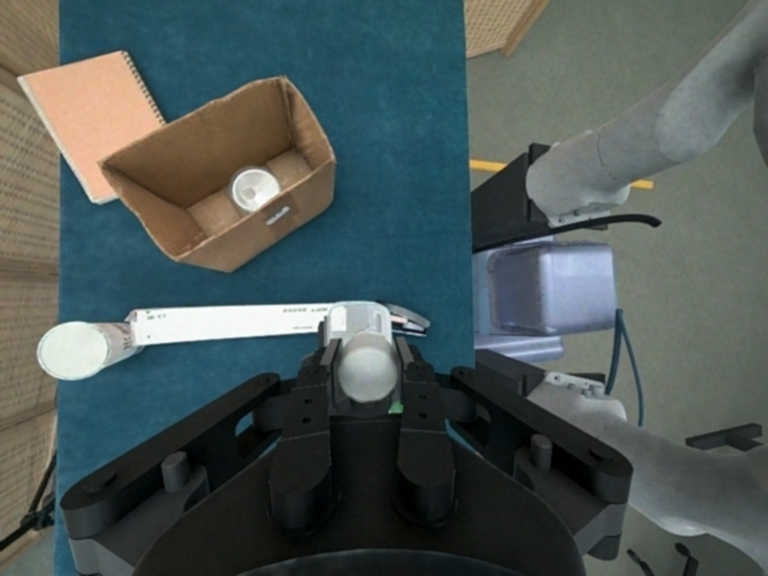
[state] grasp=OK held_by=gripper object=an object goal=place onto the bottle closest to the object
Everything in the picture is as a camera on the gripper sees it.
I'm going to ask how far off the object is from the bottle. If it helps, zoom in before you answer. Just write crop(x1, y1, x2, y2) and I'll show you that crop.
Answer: crop(310, 300, 420, 410)
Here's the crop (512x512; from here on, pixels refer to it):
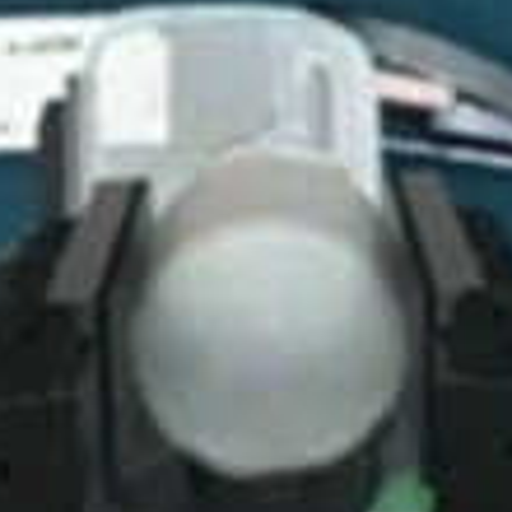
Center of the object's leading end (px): (270, 273)
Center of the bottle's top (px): (285, 240)
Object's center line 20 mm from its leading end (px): (269, 353)
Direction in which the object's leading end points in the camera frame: [-0.06, -0.16, 0.99]
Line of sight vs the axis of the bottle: 15°

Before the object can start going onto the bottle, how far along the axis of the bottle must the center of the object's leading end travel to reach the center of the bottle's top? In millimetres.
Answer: Unclear from this far: roughly 7 to 25 mm. A closer look would settle it.
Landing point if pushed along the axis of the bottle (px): (253, 241)

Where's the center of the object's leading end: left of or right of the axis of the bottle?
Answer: Left

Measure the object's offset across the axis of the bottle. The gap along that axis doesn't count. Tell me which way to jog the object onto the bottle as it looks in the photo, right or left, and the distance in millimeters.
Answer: Right, 4.7 millimeters

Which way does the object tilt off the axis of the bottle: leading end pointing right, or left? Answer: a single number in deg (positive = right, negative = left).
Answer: 8

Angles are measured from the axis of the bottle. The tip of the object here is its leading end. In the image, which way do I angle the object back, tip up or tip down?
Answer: Tip down

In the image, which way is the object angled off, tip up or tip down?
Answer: Tip up
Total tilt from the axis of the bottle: 13°
